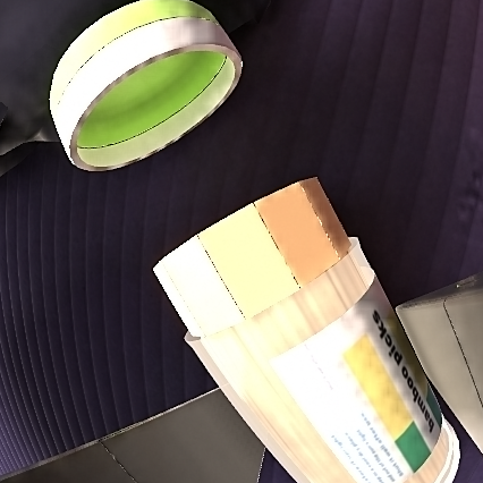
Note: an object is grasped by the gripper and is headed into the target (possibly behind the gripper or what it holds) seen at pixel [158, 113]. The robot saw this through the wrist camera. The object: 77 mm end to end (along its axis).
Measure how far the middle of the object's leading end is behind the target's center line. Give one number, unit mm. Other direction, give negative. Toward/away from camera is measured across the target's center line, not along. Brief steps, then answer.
Leading end at [234, 222], target at [158, 113]
Gap along the axis ≈ 31.9 mm
Pushed straight in, it lands at [165, 105]
Its miss has a component of 3.2 px toward the viewer
Scale that way ≈ 1.86 px/mm
Offset = 3.2 / 1.86 = 1.7 mm
So: -1.7

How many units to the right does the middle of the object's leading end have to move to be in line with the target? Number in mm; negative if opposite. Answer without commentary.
-2.5
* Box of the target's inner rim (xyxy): [76, 51, 235, 166]
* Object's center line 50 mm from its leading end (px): [342, 404]
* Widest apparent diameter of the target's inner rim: 178 px
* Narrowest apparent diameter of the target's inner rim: 77 px
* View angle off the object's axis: 86°
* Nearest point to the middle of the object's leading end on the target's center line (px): [225, 229]
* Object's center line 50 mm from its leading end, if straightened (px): [352, 398]
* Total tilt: 3°
